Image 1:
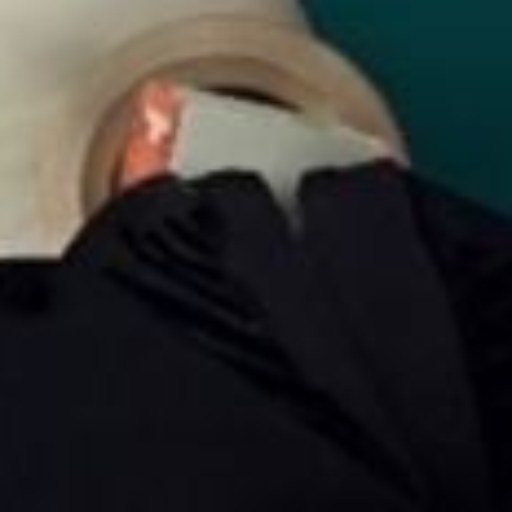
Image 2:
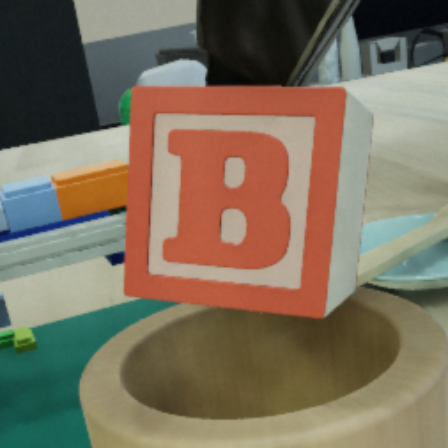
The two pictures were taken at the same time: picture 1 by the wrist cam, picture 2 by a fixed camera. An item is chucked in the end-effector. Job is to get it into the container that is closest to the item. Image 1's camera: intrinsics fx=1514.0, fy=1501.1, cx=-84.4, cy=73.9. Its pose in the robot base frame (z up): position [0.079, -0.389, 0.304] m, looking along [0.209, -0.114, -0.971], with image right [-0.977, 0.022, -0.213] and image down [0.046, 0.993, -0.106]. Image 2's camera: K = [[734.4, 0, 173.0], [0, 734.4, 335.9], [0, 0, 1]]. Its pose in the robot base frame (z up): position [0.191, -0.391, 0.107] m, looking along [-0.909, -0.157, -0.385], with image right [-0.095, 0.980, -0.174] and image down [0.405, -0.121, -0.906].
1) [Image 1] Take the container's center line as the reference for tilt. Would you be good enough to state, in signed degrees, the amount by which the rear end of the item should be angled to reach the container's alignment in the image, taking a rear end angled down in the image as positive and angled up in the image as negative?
-11°
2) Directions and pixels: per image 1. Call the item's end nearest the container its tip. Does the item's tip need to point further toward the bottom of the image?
Yes
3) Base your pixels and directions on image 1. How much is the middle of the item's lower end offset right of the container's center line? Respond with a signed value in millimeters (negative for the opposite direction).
0
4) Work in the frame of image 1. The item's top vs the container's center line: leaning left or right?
Right
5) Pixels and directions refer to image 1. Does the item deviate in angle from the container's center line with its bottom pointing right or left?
Left
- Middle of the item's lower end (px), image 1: (219, 191)
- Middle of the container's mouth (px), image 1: (221, 192)
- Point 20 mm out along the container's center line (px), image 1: (218, 188)
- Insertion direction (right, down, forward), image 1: [0.21, 0.11, 0.97]
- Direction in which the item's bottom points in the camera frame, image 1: [-0.01, -0.09, 1.00]
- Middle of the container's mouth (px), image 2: (255, 346)
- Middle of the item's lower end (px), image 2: (248, 293)
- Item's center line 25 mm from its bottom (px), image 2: (260, 127)
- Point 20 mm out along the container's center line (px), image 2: (238, 226)
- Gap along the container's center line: 9 mm
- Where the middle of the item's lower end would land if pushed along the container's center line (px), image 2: (255, 346)
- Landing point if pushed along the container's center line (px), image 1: (220, 192)
